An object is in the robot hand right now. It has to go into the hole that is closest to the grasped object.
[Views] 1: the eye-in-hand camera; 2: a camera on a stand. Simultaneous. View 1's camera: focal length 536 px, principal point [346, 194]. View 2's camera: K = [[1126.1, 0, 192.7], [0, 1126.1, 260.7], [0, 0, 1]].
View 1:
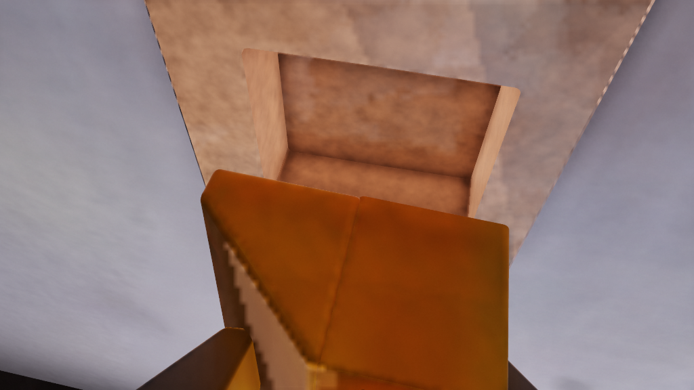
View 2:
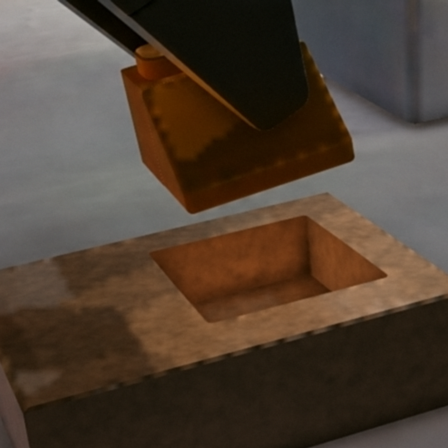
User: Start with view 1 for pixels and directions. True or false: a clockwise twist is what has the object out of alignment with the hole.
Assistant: True

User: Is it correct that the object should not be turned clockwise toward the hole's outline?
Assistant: Yes

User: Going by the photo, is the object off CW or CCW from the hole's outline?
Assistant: It's off 2° CW.

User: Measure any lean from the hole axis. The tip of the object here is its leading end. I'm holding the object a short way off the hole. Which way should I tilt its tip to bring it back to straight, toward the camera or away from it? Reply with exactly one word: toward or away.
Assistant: toward

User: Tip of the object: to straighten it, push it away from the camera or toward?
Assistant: Toward

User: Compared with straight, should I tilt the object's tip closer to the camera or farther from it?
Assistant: Closer to the camera.

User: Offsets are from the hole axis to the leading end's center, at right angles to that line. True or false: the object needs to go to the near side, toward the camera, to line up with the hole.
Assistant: False

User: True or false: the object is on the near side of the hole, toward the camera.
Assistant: True

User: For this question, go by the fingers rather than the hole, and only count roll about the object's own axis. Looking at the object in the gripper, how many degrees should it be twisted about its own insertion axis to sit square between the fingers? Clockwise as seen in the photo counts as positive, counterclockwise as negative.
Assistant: -3°

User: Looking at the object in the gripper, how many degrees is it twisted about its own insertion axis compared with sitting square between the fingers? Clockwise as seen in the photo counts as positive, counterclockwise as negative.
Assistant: 3°
